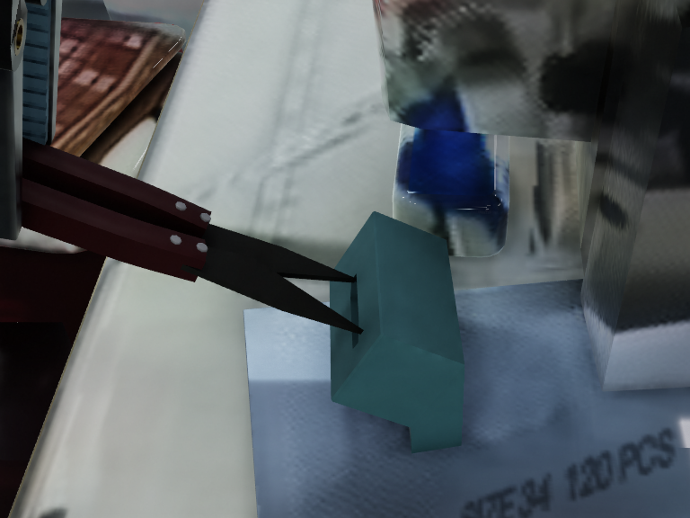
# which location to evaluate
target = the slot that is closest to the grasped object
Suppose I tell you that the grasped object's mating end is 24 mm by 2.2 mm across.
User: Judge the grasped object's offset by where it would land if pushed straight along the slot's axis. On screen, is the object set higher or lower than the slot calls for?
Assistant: higher
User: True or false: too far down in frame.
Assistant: False
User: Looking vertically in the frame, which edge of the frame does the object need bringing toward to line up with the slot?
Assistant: The bottom edge
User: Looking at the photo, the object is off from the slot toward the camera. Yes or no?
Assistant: Yes
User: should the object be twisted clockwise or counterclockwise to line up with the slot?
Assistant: clockwise
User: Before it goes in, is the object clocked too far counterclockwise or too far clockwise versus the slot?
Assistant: counterclockwise
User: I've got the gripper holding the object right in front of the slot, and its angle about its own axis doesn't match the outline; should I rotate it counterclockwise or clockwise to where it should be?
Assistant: Rotate it 7.3° clockwise.
